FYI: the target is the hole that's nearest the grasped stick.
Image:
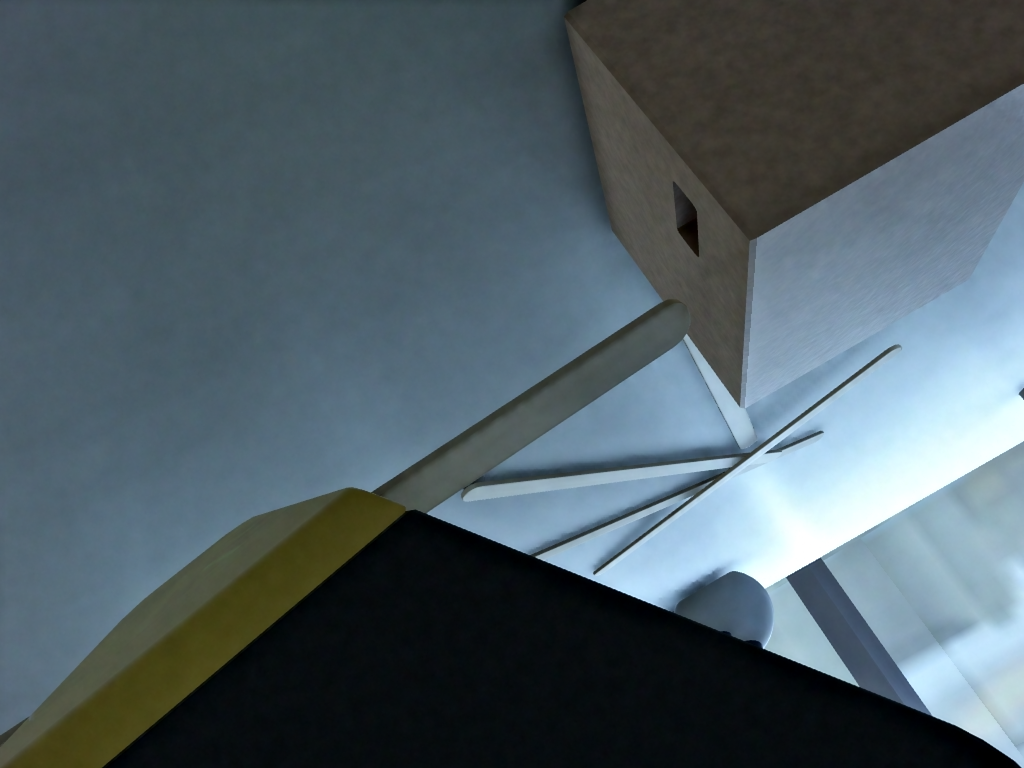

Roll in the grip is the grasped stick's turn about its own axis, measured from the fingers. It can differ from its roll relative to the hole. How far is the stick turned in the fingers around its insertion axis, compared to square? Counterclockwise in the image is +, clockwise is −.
10.3°
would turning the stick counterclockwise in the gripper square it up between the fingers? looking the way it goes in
no
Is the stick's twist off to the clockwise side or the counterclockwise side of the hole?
counterclockwise
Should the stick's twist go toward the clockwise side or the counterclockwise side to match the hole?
clockwise
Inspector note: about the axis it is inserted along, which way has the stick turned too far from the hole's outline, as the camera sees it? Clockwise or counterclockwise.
counterclockwise
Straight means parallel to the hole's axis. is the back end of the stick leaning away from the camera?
no
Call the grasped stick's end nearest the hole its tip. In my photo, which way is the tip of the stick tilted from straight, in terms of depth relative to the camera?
Away from the camera
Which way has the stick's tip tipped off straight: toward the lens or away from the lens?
Away from the lens, by 11.2°.
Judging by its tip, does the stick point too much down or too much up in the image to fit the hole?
up
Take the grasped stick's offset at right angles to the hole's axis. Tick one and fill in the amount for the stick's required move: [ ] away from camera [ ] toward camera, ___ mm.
Toward camera, 7.3 mm
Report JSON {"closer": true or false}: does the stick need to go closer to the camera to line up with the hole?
{"closer": true}
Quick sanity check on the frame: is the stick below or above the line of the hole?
Below
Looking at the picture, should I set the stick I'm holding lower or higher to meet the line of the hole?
higher
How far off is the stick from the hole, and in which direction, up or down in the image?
9.0 mm down
